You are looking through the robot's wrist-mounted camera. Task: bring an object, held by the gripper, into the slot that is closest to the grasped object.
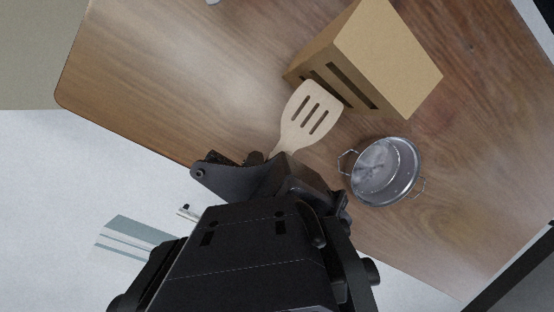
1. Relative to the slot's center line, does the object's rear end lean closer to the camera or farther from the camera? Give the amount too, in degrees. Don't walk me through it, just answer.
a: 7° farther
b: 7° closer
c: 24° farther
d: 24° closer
a
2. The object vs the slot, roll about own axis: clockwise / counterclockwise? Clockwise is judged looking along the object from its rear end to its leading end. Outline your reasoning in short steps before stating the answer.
Across its leading end, its midline runs from [309, 77] to [343, 104]
Matched to the slot, that would run from [310, 77] to [341, 103]
So it's rolled about 13° counterclockwise
Answer: Counterclockwise
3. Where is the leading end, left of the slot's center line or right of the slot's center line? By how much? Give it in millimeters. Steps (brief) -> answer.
Leading end at [326, 91], slot at [332, 90]
Gap along the axis ≈ 1.1 mm
Pushed straight in, it lands at [327, 89]
Its miss has a component of 4.0 px left
Scale that way ≈ 1.24 px/mm
Offset = 4.0 / 1.24 = 3.2 mm
Answer: 3.2 mm left
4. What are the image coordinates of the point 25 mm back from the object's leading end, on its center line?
[307, 116]
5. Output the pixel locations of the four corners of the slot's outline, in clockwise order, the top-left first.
[308, 71], [313, 69], [354, 108], [347, 107]
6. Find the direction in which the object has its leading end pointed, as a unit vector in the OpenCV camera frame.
[0.57, -0.77, -0.27]
